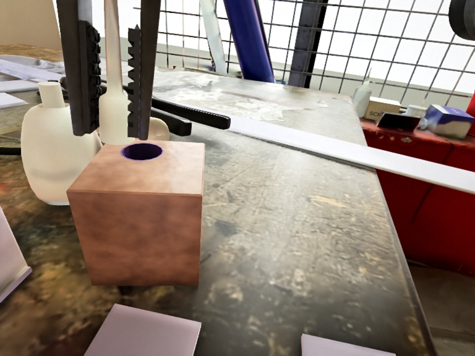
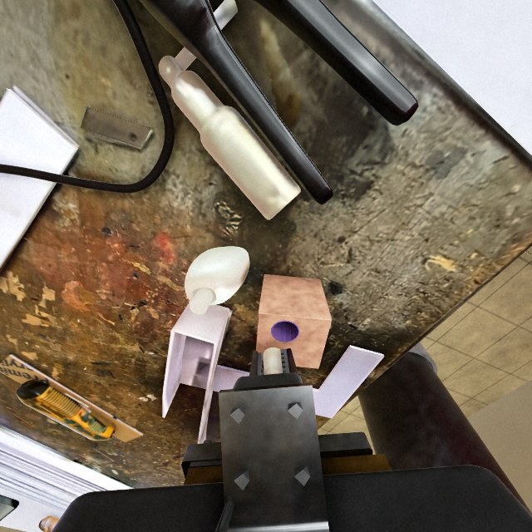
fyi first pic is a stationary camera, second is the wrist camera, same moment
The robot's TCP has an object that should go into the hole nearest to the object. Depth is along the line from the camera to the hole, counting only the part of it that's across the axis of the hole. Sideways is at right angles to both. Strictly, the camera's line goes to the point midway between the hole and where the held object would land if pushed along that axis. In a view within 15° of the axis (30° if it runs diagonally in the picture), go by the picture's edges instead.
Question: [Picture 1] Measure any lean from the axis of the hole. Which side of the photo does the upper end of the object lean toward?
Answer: The right.
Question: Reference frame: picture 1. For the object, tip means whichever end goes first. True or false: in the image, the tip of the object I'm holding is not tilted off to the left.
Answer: False
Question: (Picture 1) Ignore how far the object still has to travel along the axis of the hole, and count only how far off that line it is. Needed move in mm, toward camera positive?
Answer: -9 mm
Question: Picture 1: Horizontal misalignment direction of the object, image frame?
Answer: left
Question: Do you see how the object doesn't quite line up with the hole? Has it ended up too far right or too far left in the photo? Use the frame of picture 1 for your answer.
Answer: It's ended up too far left.
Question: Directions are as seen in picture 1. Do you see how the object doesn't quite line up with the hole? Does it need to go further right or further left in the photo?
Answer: It needs to go further right.
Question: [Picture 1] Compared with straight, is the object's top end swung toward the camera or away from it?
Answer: The top end is swung away from the camera.
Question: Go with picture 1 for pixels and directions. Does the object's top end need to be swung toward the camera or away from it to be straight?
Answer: The top end needs to be swung toward the camera.
